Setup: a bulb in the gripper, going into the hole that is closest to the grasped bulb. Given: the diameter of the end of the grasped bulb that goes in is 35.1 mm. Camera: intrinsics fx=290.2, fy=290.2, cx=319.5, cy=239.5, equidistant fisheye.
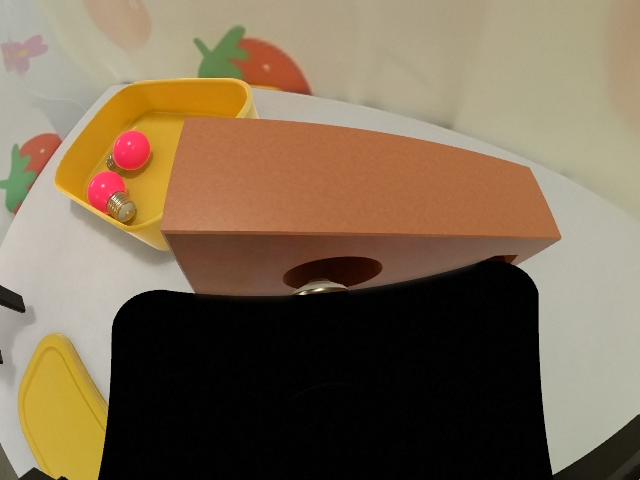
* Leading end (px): [318, 279]
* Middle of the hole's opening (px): [332, 276]
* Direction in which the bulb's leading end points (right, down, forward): [-0.11, -0.92, 0.38]
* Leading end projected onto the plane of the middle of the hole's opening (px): [317, 276]

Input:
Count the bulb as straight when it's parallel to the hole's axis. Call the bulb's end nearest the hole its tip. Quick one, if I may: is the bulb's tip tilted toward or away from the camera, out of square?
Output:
Toward

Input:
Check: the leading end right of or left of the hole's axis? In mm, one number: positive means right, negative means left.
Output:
-5.4

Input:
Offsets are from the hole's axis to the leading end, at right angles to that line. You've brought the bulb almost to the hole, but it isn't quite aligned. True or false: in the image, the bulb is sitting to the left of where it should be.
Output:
True

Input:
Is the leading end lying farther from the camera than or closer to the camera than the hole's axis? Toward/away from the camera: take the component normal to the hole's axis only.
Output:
Closer

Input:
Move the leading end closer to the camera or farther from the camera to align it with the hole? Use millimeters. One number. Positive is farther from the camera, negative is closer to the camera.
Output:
1.8
